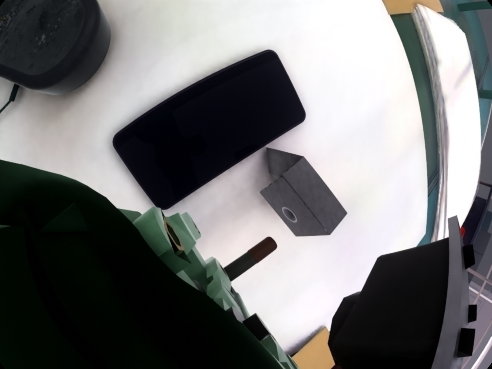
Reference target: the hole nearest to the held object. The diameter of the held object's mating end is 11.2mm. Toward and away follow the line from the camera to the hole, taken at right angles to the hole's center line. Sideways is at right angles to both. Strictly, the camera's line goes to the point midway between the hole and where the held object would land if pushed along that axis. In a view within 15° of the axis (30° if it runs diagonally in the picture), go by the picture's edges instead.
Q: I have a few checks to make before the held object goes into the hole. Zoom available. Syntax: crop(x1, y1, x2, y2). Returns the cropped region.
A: crop(210, 190, 340, 320)
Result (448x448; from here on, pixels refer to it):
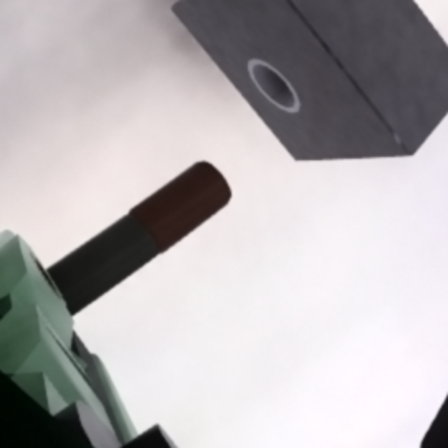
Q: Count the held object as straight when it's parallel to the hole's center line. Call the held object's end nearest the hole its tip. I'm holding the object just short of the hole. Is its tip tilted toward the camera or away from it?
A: Away from the camera.
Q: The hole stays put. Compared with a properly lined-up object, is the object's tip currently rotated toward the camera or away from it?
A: The tip is rotated 8° away from the camera.
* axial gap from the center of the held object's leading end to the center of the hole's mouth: 27.0 mm
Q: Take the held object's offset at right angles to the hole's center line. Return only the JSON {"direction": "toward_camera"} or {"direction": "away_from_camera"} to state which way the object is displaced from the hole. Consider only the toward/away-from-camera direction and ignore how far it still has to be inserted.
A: {"direction": "toward_camera"}
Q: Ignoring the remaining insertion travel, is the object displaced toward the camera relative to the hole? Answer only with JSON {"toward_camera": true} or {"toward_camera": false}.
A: {"toward_camera": true}
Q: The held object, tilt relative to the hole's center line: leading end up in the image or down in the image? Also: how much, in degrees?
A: 6° down
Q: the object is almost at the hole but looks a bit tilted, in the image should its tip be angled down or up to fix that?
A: its tip should be angled up.
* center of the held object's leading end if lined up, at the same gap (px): (190, 164)
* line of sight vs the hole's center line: 68°
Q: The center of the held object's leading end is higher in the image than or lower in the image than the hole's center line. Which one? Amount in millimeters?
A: 6.2 mm lower
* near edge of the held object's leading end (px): (224, 173)
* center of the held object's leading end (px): (216, 179)
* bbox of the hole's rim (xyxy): [252, 64, 294, 107]
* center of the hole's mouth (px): (273, 86)
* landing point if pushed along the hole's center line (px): (301, 96)
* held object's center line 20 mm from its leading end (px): (142, 234)
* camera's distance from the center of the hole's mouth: 16.9 cm
